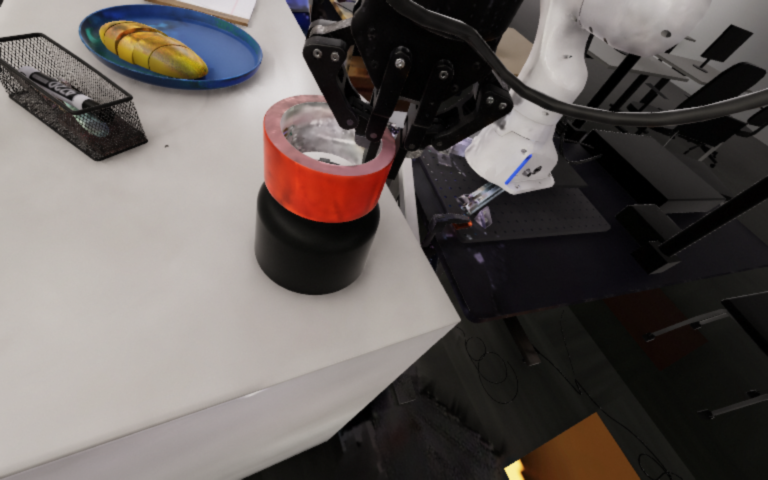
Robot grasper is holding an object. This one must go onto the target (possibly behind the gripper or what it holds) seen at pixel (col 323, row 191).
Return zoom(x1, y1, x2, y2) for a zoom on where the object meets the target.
zoom(240, 110, 420, 290)
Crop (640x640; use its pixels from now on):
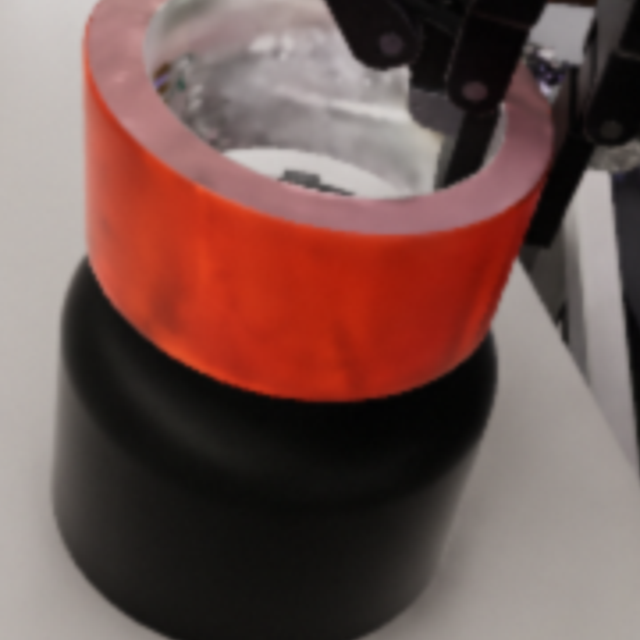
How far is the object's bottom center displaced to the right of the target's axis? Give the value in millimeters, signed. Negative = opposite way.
-0.8
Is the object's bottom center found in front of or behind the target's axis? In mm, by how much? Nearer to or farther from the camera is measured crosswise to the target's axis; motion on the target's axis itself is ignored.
In front, 9.8 mm
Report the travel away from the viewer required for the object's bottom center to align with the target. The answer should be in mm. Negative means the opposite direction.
+9.8
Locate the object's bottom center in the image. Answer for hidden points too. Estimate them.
(301, 248)
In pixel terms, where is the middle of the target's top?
(296, 289)
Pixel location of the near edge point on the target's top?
(275, 405)
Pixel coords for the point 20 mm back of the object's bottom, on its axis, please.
(313, 183)
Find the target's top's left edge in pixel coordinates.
(137, 256)
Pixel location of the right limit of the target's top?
(447, 321)
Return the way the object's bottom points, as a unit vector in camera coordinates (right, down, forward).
[-0.27, 0.61, 0.74]
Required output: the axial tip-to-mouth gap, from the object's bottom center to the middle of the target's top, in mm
23.2 mm
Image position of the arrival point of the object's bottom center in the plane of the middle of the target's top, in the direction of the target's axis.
(288, 315)
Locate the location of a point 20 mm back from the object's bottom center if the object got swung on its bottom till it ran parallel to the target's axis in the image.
(313, 184)
